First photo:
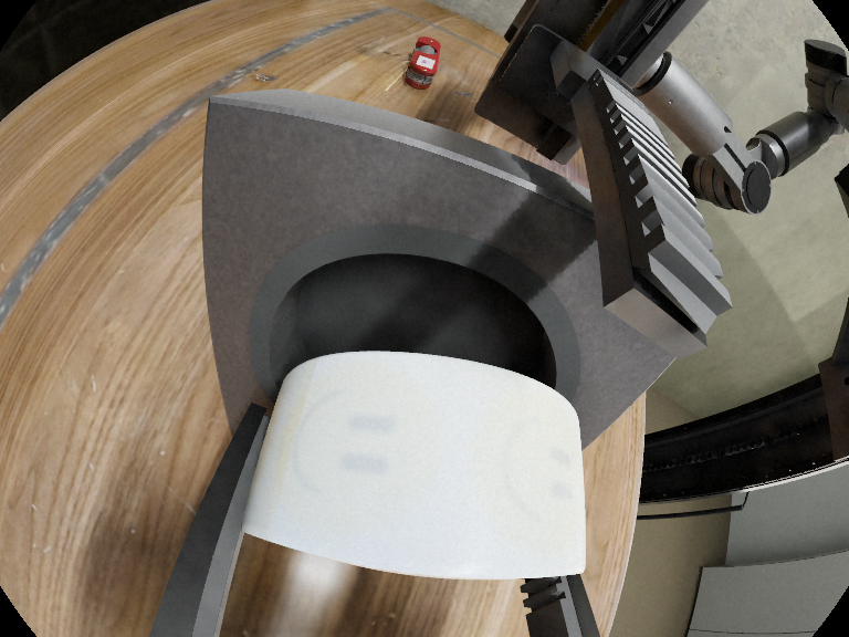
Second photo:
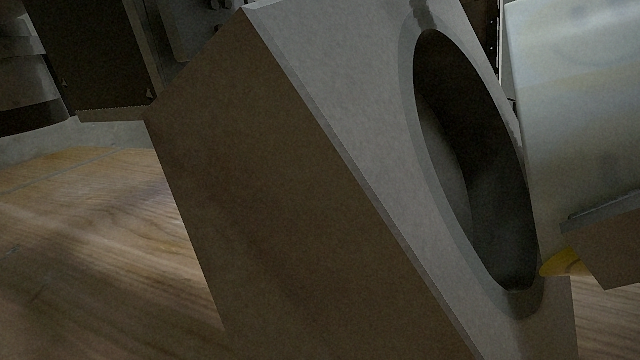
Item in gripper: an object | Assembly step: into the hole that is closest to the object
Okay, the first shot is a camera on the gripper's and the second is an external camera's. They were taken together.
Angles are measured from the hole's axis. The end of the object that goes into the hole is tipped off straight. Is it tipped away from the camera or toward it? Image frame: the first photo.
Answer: toward
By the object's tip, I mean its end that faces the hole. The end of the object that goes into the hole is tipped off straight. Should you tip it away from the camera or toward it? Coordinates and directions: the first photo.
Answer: away
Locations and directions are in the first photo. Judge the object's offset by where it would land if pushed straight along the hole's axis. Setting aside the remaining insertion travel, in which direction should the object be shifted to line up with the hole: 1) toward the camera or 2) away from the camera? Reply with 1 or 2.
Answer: 1
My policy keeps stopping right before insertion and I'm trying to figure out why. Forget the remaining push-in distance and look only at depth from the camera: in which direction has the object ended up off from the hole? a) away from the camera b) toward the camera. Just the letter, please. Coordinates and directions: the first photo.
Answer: a
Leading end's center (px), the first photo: [424, 432]
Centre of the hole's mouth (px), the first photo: [403, 389]
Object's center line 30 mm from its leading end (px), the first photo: [404, 567]
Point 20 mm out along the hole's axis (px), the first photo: [386, 466]
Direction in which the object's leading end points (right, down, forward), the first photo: [0.13, -0.77, 0.62]
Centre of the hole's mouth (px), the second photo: [484, 153]
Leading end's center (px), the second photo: [521, 142]
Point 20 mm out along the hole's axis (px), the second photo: [578, 122]
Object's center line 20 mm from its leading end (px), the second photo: [622, 127]
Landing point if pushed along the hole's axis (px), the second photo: [493, 152]
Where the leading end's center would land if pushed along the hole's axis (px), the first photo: [427, 407]
